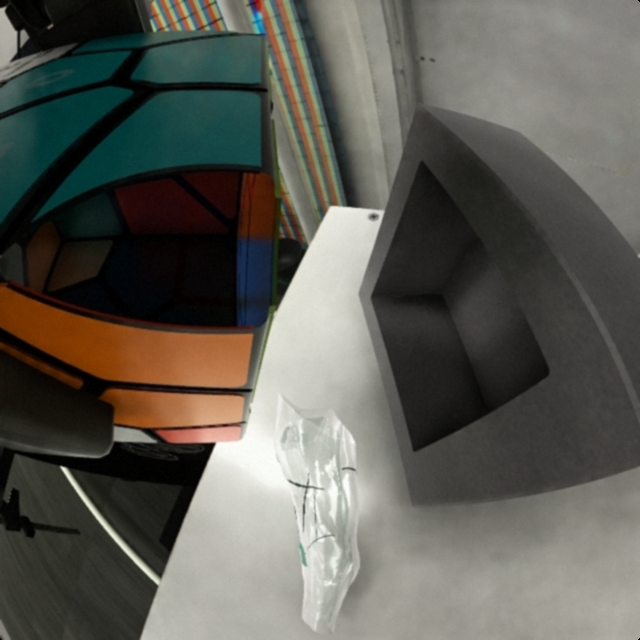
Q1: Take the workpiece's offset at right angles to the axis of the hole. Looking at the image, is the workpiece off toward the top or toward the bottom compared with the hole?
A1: It's off toward the top of the image.
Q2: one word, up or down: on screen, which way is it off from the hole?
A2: up
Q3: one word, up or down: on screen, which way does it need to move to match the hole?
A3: down
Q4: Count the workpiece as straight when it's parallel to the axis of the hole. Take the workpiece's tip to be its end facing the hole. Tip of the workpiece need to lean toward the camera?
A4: Yes
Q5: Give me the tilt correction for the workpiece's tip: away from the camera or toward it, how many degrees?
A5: Toward the camera, 7°
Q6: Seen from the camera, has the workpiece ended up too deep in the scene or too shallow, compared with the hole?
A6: Too shallow
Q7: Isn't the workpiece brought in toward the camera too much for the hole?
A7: Yes
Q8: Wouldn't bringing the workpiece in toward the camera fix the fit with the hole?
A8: No
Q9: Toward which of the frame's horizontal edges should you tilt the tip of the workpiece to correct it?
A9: Toward the top edge
